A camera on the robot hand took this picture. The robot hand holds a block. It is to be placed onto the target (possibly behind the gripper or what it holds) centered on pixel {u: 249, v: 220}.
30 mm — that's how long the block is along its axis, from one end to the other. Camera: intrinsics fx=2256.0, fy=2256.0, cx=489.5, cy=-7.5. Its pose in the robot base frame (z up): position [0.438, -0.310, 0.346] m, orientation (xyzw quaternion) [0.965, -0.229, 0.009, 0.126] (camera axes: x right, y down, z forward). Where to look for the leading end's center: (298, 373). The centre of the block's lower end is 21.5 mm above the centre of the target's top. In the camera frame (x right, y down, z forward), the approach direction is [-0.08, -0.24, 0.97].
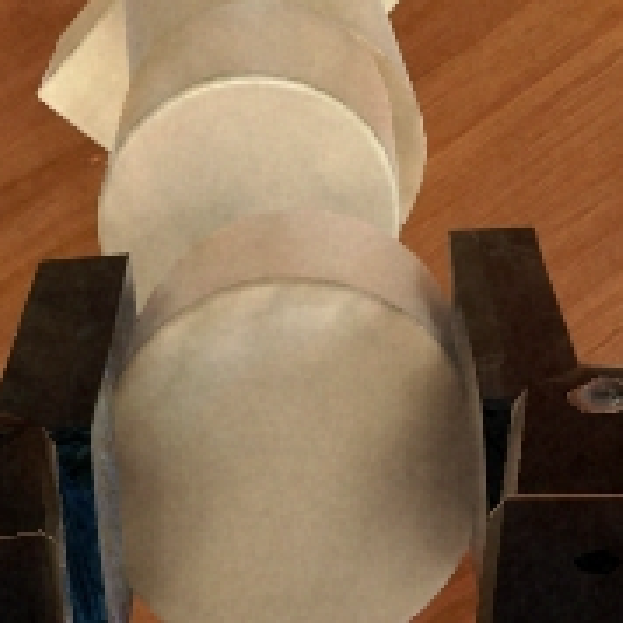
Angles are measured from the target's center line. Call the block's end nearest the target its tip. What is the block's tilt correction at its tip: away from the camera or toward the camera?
The tip needs 10° toward the camera.
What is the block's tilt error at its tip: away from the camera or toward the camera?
The tip is off by 10° away from the camera.
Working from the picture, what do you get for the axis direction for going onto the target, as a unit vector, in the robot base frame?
[0.00, 0.00, -1.00]
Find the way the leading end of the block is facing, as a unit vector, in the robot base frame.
[-0.08, -0.15, -0.99]
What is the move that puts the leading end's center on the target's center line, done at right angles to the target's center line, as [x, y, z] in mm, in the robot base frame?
[-1.3, 7.7, 0.0]
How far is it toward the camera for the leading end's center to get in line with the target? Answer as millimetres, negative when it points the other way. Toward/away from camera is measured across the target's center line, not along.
6
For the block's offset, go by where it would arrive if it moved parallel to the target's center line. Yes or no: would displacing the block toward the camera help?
Yes
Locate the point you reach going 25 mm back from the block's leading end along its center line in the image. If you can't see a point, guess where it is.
(295, 452)
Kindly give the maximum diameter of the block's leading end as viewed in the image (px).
337 px
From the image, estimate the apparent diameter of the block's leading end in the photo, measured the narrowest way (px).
327 px
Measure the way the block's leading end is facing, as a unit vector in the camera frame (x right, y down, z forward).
[-0.08, -0.07, 0.99]
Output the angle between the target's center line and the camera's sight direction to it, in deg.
20 deg
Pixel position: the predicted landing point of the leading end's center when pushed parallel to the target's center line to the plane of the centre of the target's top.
(299, 282)
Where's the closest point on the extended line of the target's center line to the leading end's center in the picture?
(242, 306)
